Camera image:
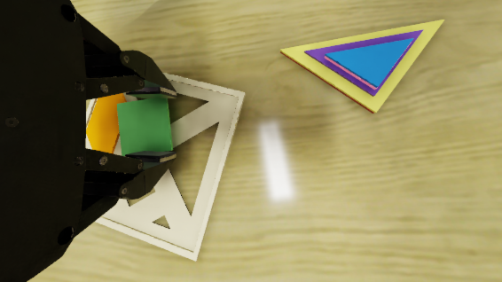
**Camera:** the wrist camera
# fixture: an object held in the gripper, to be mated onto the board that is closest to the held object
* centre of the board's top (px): (147, 150)
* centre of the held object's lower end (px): (145, 126)
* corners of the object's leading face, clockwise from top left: (118, 104), (167, 96), (173, 150), (123, 156)
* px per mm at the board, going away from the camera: 1.1
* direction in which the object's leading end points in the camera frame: [0.12, 0.02, 0.99]
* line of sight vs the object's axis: 36 degrees
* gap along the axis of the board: 5.5 mm
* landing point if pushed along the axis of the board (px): (149, 127)
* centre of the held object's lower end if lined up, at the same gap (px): (143, 150)

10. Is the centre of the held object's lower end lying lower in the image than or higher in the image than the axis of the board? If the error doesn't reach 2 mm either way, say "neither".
higher

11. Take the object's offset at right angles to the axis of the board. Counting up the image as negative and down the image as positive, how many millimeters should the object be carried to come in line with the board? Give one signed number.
+18.7 mm

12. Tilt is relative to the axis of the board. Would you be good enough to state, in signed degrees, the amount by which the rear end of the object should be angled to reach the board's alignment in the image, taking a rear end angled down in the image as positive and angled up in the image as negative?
-6°

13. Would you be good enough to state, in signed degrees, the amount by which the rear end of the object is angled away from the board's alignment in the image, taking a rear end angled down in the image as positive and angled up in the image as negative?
+6°

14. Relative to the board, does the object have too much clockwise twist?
No.

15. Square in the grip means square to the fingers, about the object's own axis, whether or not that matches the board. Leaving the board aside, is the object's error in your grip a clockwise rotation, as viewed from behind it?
No

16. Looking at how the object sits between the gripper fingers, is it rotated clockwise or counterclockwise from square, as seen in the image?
Counterclockwise
